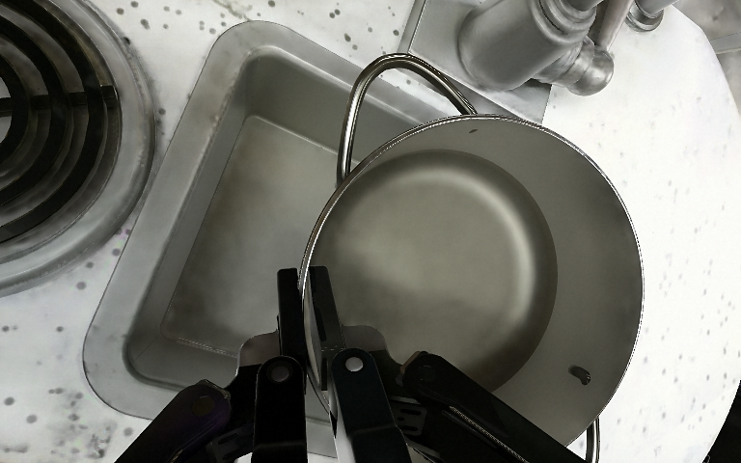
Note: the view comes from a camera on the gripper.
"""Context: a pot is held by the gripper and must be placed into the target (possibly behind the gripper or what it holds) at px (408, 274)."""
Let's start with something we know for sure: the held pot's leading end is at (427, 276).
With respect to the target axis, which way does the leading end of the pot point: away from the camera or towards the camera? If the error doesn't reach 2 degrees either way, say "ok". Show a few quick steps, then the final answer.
Leading end at (427, 276)
50 mm back along its center line: (472, 295)
If it were straight, that would be at (493, 278)
The difference has a component of 18.9 px towards the camera
At about 2.22 px/mm, that's 18.9 / 2.22 = 8.5 mm
Its tail end leans asin(8.5 / 50) = 10° that way, so its leading end points away from the camera
Final answer: away

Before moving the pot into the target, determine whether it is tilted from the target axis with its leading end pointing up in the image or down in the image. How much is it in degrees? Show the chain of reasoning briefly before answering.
Leading end at (427, 276)
50 mm back along its center line: (472, 295)
If it were straight, that would be at (493, 278)
The difference has a component of 17.8 px down in the image
At about 2.69 px/mm, that's 17.8 / 2.69 = 6.6 mm
Its tail end leans asin(6.6 / 50) = 8° that way, so its leading end points up in the image
Final answer: up, 8 degrees
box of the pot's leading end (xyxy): [318, 167, 526, 382]
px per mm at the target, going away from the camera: 1.7
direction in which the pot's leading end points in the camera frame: [-0.21, -0.05, 0.98]
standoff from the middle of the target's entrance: 19.4 mm
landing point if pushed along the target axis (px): (409, 275)
